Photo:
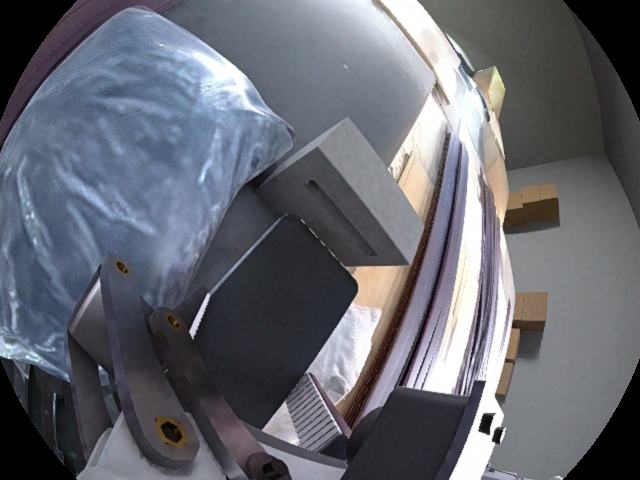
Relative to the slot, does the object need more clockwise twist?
Yes.

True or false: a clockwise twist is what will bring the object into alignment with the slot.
True

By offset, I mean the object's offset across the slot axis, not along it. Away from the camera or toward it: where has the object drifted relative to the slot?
Away from it

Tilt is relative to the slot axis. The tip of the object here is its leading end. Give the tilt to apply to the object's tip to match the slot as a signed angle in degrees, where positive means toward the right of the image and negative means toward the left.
-4.6°

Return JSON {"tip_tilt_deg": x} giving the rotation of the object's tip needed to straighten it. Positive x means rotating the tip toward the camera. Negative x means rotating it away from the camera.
{"tip_tilt_deg": 4.2}

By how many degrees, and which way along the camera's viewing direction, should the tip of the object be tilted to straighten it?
4.2° toward the camera

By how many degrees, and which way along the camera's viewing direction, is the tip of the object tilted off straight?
4.2° away from the camera
